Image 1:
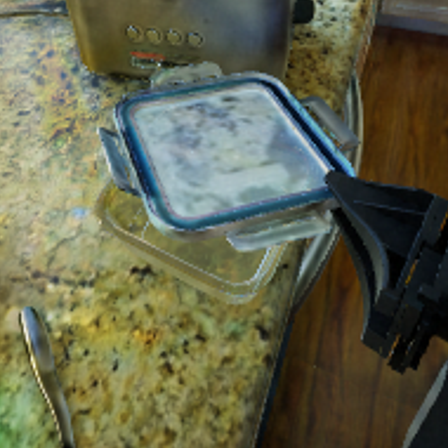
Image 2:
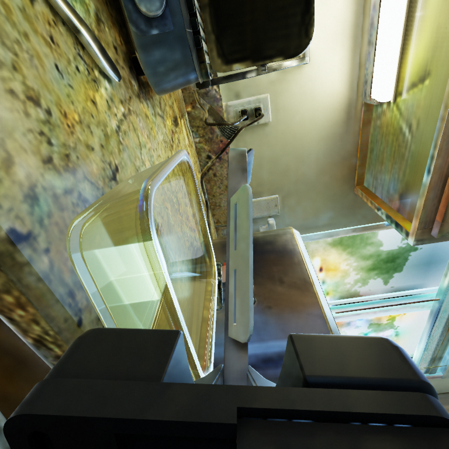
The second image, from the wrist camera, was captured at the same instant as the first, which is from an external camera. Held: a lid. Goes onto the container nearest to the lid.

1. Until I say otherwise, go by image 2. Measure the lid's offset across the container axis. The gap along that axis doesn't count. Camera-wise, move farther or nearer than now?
Nearer
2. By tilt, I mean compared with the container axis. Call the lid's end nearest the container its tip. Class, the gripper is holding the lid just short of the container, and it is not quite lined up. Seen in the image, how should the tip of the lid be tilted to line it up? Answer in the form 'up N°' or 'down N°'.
down 10°
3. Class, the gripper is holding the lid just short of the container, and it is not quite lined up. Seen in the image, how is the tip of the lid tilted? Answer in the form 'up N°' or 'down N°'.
up 10°
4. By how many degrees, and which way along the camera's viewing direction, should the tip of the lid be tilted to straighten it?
4° away from the camera
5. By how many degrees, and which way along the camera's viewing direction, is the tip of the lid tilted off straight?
4° toward the camera
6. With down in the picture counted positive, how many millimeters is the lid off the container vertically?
24.6 mm
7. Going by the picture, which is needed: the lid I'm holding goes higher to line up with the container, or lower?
higher
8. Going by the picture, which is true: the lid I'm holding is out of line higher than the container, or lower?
lower
